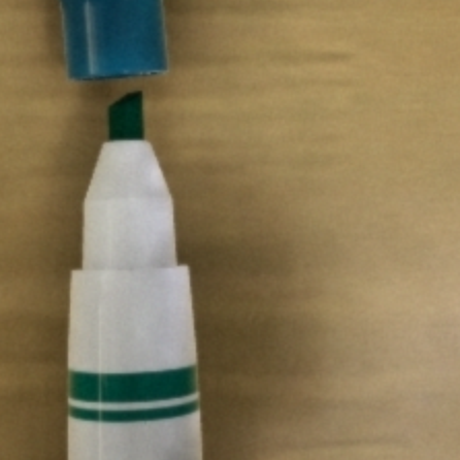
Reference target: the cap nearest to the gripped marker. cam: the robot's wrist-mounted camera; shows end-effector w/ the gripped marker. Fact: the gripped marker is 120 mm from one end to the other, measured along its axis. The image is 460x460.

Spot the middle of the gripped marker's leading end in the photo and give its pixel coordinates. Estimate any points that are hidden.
(128, 90)
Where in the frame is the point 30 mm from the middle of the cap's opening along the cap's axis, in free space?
(137, 286)
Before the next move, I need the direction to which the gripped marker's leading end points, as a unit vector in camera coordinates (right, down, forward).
[-0.04, -0.98, 0.20]
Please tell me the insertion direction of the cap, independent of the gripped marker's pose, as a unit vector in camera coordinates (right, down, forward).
[-0.09, -1.00, 0.04]
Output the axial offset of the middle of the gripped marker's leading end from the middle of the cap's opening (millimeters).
2.2
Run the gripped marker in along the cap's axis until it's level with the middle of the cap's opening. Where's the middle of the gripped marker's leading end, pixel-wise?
(127, 75)
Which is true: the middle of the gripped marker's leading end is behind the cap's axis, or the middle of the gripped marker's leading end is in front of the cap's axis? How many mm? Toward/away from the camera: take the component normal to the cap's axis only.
Can't tell exactly from this view: probably between 13.0 mm in front and 17.0 mm behind. A closer look or another angle would help.
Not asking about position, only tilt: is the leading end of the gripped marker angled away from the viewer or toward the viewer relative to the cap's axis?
Away
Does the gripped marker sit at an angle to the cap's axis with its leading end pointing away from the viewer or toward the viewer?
Away
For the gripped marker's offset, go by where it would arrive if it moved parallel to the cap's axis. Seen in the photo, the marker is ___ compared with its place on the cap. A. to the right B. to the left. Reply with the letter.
A
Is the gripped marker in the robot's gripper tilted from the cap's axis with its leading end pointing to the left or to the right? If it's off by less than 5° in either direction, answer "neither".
neither
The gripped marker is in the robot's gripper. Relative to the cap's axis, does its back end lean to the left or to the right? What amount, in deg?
3° left
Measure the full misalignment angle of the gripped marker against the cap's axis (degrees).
10
